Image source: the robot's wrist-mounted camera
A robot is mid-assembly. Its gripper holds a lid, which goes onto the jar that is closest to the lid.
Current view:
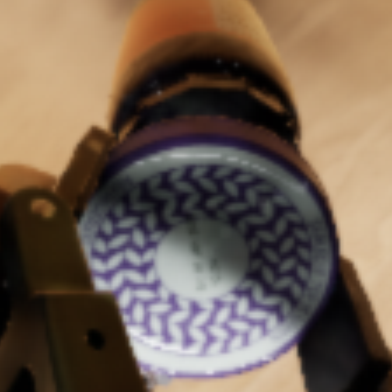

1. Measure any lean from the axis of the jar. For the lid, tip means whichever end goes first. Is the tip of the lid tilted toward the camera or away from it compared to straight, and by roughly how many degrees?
Away from the camera, 5°
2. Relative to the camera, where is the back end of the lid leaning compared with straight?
Toward the camera
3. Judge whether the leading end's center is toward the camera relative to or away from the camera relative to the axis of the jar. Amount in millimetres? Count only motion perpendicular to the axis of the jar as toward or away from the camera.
4.2 mm toward
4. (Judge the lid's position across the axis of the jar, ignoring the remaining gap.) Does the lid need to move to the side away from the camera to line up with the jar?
Yes
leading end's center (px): [202, 239]
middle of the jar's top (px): [209, 172]
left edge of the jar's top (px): [114, 182]
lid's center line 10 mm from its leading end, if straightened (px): [204, 267]
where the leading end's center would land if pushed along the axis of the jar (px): [196, 161]
